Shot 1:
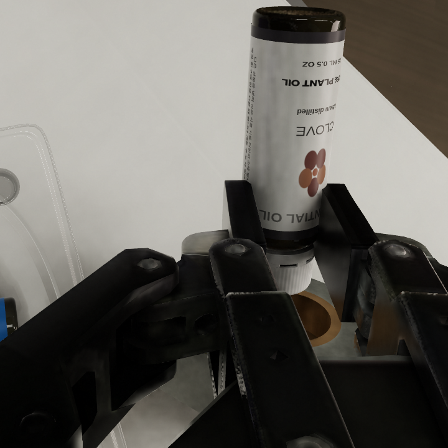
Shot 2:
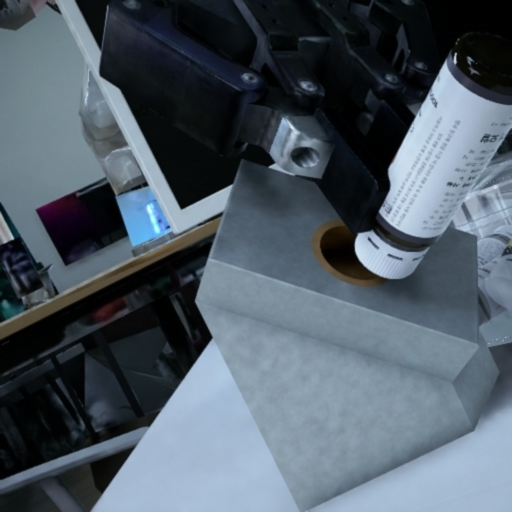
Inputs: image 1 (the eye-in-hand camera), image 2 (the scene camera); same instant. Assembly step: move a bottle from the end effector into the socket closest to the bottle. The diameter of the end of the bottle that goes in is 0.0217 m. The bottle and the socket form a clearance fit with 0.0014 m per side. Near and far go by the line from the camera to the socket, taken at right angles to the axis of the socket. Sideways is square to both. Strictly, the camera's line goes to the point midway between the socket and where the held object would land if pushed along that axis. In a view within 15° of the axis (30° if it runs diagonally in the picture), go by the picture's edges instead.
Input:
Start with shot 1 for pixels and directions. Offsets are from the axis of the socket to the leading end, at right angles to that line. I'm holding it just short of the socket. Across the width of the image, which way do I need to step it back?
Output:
To the right.
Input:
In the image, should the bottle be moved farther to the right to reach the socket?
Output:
Yes
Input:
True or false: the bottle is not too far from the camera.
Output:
False
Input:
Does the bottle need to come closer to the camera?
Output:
Yes.
